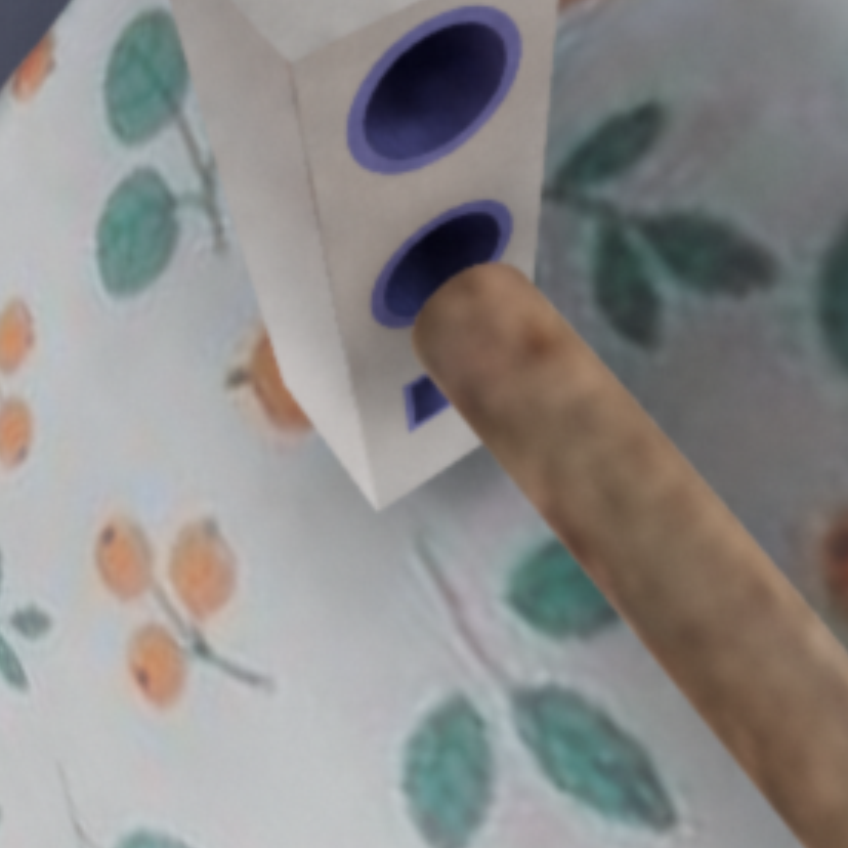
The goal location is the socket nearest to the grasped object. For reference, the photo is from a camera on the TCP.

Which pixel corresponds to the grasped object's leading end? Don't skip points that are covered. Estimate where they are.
(451, 295)
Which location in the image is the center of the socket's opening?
(443, 265)
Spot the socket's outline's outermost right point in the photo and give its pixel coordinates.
(497, 220)
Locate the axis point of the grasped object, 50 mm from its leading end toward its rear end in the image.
(710, 606)
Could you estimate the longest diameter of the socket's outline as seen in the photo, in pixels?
141 px
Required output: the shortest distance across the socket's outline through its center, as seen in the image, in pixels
66 px
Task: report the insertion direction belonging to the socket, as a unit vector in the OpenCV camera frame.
[-0.59, -0.75, 0.29]
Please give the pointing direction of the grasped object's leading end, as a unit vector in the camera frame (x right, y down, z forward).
[-0.59, -0.75, 0.29]
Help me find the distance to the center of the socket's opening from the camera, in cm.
14.2 cm
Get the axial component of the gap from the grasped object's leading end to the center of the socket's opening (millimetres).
4.9 mm
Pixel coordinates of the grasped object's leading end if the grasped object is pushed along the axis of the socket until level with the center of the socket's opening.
(429, 269)
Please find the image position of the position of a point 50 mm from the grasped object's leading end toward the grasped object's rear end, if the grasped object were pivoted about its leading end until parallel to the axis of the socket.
(711, 605)
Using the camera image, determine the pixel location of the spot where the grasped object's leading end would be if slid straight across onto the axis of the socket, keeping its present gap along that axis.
(465, 291)
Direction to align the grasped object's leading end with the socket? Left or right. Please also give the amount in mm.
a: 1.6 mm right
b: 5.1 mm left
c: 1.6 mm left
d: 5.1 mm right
a
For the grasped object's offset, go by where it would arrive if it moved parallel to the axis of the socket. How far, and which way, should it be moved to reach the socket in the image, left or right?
1.6 mm right
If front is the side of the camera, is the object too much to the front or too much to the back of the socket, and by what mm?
Too much to the front, 1.7 mm.
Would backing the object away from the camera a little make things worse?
No
